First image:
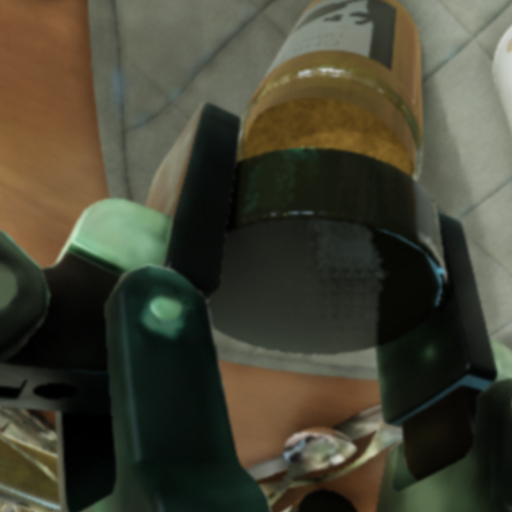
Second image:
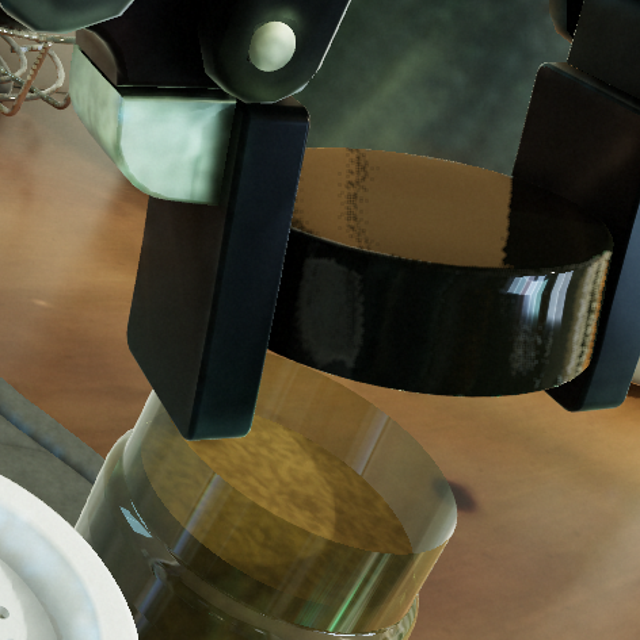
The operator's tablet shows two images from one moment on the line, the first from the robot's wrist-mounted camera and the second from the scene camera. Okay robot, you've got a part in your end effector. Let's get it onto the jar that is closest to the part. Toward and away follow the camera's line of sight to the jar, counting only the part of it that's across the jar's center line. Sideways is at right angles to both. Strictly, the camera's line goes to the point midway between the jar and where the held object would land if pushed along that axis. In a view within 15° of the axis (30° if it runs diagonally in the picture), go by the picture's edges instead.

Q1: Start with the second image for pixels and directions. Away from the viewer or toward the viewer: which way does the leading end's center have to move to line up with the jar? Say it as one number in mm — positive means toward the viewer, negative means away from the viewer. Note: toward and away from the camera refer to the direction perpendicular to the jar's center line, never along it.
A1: -2.5
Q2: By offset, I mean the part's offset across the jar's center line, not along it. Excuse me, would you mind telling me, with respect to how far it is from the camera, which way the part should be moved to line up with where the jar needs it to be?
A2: Farther from the camera
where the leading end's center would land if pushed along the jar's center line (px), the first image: [334, 153]
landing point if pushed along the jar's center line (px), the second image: [288, 514]
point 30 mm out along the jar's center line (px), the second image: [381, 295]
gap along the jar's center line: 30.0 mm
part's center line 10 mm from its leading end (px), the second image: [407, 229]
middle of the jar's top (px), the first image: [325, 163]
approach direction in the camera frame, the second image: [-0.38, 0.88, 0.28]
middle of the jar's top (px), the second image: [278, 496]
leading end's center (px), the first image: [313, 234]
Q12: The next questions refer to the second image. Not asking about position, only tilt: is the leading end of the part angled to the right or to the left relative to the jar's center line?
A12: right
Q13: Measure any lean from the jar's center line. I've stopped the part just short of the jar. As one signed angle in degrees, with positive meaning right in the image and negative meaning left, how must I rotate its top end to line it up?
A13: 17°
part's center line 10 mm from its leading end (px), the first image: [312, 280]
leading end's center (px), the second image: [395, 310]
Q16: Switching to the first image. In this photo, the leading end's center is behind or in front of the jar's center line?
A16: in front
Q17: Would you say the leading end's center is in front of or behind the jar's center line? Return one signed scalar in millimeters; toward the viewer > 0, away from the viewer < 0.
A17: 3.1
